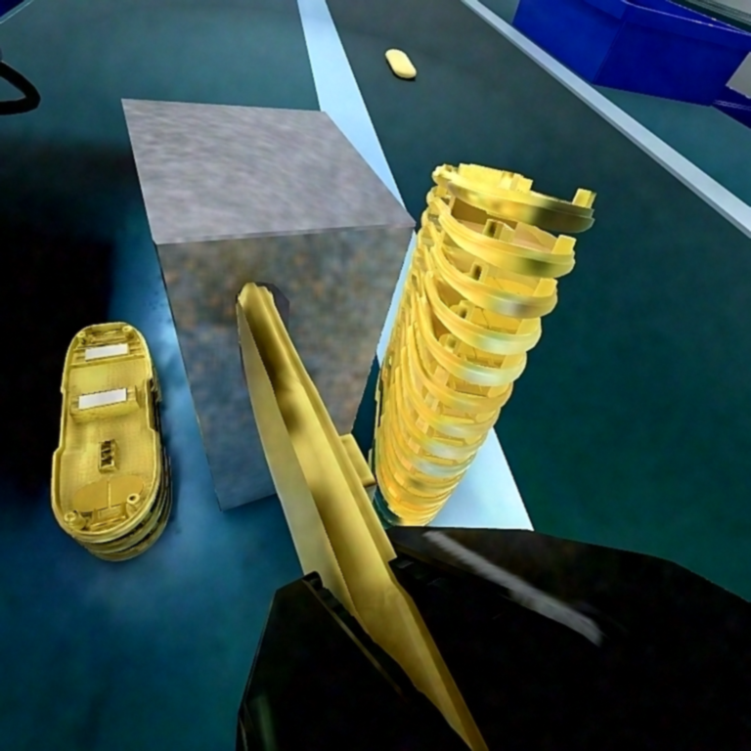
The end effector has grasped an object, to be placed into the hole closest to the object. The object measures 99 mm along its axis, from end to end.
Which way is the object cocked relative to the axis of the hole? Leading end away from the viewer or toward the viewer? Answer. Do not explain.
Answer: away

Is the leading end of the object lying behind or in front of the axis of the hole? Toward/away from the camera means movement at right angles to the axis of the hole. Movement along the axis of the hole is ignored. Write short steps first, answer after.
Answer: Leading end at [250, 319], hole at [264, 343]
Gap along the axis ≈ 1.2 mm
Pushed straight in, it lands at [248, 315]
Its miss has a component of 31.5 px toward the viewer
Scale that way ≈ 3.1 px/mm
Offset = 31.5 / 3.1 = 10.2 mm
=> in front

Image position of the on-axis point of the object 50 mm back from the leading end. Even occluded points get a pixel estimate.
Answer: [335, 534]

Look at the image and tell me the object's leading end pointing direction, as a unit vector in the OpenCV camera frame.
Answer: [-0.42, -0.67, 0.62]

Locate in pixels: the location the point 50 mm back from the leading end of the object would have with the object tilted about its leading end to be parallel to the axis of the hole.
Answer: [335, 550]

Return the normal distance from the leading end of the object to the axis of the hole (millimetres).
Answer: 10.2 mm
